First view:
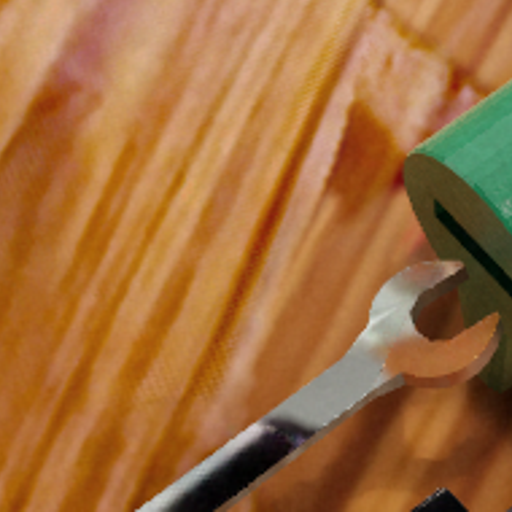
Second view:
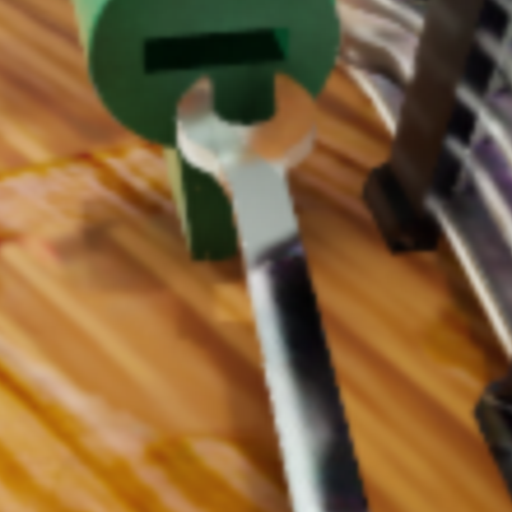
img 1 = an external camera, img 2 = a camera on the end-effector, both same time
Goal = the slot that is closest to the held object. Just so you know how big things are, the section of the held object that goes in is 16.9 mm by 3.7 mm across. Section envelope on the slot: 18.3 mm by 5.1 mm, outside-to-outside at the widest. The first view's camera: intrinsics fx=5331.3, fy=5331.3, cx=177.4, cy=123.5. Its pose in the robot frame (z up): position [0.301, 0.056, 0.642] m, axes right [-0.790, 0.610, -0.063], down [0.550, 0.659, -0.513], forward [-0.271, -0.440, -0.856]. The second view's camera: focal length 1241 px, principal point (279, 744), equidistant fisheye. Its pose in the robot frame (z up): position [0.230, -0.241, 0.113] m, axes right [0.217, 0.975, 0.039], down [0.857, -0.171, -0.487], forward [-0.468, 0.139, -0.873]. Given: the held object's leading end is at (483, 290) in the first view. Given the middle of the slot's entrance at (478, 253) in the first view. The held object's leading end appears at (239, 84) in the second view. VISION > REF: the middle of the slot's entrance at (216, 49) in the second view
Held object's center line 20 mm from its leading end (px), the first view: (360, 380)
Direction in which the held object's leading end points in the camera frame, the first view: [0.81, -0.58, 0.11]
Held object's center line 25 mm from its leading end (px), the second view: (267, 218)
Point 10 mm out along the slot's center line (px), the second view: (232, 88)
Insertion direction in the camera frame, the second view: [-0.22, -0.86, 0.47]
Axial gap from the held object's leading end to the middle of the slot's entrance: 1 mm
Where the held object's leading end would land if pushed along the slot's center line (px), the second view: (237, 78)
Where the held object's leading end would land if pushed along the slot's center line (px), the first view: (492, 284)
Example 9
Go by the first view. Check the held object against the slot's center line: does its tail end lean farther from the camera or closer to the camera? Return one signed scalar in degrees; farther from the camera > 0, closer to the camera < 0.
9
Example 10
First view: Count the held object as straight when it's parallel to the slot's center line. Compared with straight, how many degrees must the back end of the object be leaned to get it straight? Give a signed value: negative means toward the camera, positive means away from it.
-9°
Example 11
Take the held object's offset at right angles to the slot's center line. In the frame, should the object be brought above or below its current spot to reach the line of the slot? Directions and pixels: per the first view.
Above
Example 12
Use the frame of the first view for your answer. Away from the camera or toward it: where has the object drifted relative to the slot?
Away from it
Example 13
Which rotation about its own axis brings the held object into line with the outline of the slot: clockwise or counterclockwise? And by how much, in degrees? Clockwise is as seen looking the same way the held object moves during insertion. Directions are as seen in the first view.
3° clockwise
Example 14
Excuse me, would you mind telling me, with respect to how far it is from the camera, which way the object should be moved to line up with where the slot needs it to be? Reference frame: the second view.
Nearer the camera
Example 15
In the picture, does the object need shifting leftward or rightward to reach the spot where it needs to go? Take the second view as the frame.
It needs shifting leftward.
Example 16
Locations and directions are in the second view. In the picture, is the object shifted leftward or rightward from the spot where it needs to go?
It's shifted rightward.
